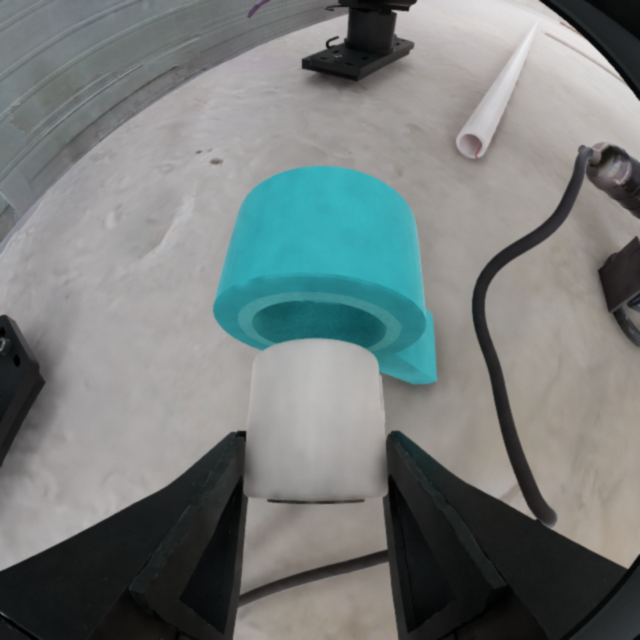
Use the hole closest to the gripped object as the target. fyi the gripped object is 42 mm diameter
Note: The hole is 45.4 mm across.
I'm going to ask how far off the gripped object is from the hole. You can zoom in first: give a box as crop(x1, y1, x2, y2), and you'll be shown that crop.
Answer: crop(220, 290, 510, 580)
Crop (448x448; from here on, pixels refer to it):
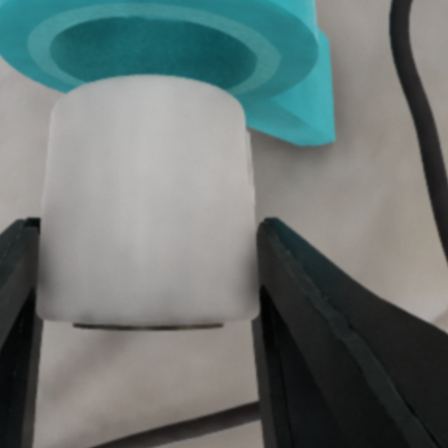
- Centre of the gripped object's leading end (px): (147, 118)
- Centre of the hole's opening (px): (152, 64)
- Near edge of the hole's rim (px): (156, 16)
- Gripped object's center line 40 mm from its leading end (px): (147, 307)
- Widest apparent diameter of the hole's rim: 208 px
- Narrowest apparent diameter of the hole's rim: 79 px
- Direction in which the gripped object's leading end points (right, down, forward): [0.00, -0.85, 0.53]
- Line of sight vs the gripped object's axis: 67°
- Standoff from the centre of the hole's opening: 11.6 mm
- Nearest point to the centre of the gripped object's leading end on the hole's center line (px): (148, 115)
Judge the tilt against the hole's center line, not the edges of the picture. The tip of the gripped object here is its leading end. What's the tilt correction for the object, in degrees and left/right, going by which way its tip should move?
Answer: 4° right
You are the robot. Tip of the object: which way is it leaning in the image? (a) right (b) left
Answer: b
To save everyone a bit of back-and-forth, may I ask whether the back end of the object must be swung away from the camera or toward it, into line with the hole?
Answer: Away
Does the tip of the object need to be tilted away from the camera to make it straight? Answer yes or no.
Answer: no
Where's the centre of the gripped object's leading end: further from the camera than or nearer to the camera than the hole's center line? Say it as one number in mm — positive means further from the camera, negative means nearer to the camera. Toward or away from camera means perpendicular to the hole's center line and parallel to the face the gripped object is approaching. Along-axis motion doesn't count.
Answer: 2.5
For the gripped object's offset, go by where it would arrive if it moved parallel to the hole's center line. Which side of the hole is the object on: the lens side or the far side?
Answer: the far side
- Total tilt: 9°
